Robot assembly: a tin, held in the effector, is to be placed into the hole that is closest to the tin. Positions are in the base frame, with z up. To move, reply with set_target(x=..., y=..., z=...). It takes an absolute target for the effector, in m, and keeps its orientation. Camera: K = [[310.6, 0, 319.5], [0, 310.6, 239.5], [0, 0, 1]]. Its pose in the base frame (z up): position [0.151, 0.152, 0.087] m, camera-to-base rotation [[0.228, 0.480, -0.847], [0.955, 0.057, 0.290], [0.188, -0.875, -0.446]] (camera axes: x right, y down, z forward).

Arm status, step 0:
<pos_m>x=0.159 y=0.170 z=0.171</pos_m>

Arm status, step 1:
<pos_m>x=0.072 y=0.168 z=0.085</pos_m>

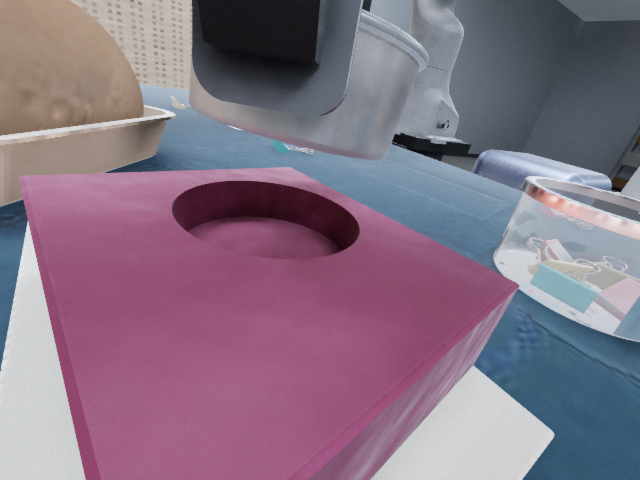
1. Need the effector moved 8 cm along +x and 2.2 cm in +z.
set_target(x=0.152, y=0.168, z=0.107)
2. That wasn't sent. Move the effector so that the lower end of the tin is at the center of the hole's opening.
set_target(x=0.071, y=0.166, z=0.064)
